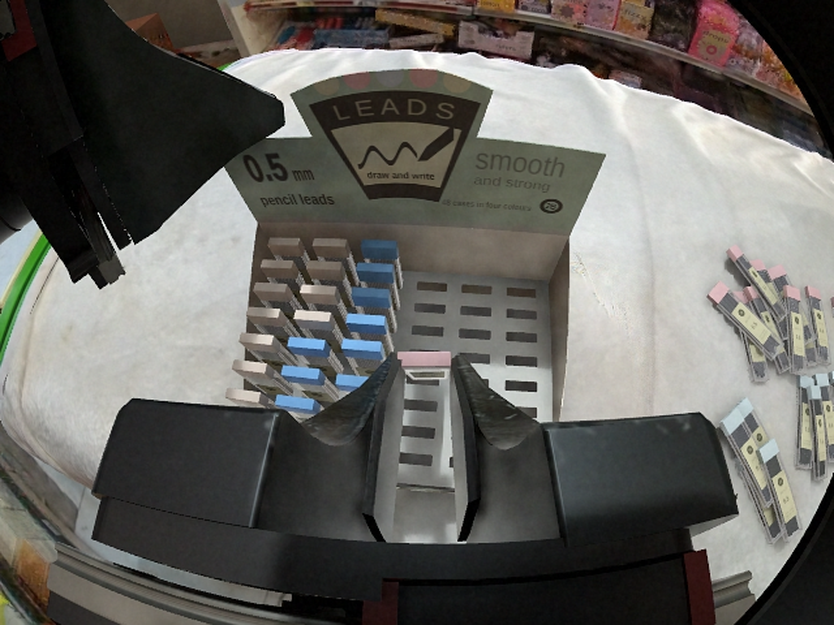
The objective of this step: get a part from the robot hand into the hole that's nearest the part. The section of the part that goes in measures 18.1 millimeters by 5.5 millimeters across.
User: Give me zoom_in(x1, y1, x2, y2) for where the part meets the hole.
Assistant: zoom_in(370, 300, 510, 440)
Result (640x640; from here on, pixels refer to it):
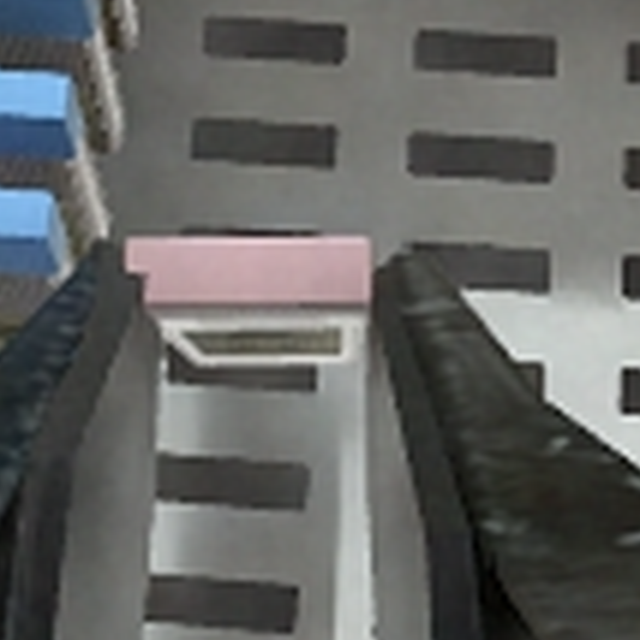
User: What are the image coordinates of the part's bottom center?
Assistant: (276, 341)
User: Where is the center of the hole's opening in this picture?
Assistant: (242, 365)
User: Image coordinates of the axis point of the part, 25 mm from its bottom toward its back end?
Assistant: (269, 323)
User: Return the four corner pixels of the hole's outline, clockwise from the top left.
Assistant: (168, 334), (321, 346), (317, 395), (162, 383)
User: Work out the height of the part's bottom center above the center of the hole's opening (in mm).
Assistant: 8.1 mm
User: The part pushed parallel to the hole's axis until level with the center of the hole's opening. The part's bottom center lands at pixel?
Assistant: (278, 362)
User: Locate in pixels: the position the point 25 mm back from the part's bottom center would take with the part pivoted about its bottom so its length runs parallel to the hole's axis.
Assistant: (270, 265)
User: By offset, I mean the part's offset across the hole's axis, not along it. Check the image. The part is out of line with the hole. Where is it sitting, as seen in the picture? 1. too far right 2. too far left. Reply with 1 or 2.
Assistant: 1
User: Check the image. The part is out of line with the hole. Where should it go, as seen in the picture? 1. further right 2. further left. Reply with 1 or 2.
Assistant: 2
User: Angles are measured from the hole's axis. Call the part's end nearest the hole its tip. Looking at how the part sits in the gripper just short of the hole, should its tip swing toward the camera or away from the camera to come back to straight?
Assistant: Its tip should swing 13° toward the camera.
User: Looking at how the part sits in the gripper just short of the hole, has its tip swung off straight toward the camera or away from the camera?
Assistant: Its tip has swung 13° away from the camera.
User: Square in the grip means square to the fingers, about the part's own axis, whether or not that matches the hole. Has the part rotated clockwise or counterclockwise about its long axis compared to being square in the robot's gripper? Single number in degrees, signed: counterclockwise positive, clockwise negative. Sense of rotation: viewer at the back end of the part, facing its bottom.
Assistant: 1
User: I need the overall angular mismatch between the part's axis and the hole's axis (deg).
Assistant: 13 deg
